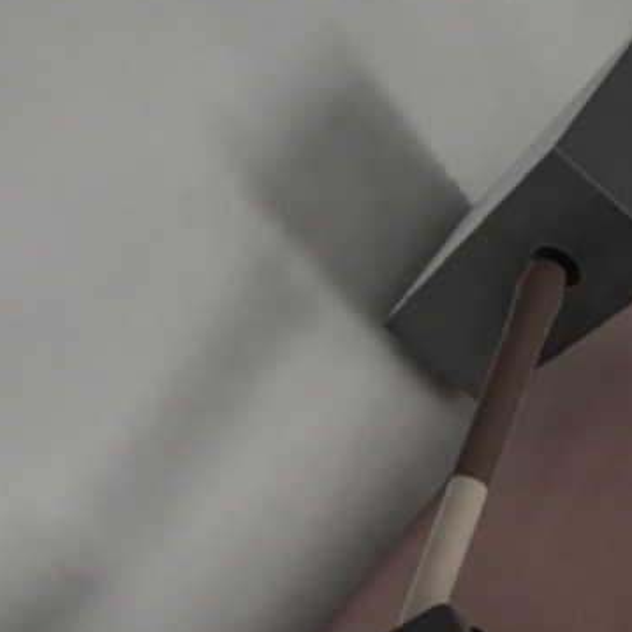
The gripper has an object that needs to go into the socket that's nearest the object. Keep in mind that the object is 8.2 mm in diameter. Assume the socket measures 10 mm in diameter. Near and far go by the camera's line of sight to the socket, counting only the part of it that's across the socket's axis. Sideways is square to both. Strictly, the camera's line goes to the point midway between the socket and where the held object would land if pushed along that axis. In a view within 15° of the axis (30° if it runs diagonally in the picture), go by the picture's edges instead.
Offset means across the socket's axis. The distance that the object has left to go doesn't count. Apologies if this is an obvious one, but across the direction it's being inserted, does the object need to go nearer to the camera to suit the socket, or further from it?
further
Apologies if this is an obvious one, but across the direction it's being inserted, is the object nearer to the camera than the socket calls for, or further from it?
nearer
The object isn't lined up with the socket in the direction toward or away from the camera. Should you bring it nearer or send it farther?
Farther
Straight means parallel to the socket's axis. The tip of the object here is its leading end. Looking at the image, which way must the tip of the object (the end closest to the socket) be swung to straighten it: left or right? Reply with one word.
right
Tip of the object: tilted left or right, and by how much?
Left by 11°
